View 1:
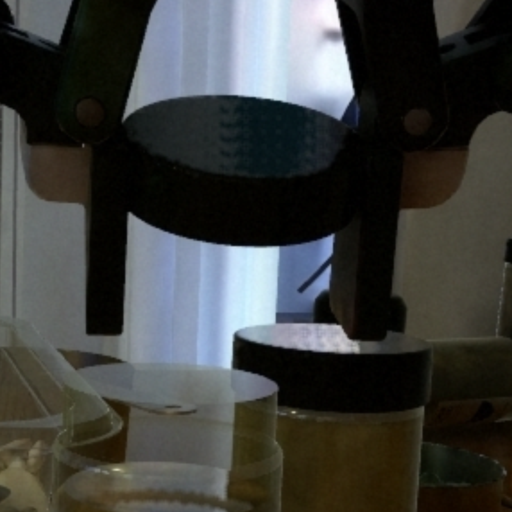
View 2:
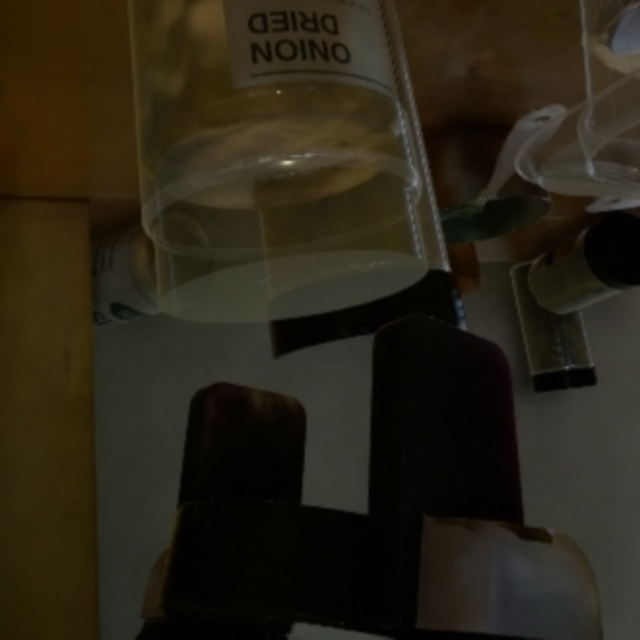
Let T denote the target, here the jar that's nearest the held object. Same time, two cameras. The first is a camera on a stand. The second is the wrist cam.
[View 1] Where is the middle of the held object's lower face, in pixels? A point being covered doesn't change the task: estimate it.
(235, 196)

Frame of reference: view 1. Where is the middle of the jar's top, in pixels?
(170, 380)

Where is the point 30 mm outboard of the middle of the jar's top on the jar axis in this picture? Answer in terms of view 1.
(177, 216)

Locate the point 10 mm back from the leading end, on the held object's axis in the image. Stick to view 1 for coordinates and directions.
(240, 145)

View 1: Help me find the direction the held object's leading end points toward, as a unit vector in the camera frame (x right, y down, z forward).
[-0.05, 0.88, 0.48]

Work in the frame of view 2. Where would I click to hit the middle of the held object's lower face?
(325, 535)

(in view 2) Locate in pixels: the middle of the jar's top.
(295, 292)

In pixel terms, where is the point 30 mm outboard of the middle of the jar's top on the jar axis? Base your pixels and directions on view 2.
(325, 515)

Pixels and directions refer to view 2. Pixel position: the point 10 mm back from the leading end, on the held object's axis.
(316, 612)

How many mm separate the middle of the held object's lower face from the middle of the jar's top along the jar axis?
33.5 mm

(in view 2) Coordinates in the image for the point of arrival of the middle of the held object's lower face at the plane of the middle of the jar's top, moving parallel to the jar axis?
(296, 311)

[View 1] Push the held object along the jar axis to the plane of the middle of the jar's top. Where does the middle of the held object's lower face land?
(226, 374)

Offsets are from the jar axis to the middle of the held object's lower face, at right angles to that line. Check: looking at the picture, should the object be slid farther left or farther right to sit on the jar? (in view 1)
Farther left

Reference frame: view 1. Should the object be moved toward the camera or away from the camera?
toward the camera

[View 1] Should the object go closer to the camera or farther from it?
Closer

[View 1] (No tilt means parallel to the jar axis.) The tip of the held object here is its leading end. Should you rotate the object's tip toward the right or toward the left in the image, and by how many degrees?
Toward the right, 2°

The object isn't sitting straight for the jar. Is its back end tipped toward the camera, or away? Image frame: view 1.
Toward

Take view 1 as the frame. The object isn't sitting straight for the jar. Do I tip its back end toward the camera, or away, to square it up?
Away
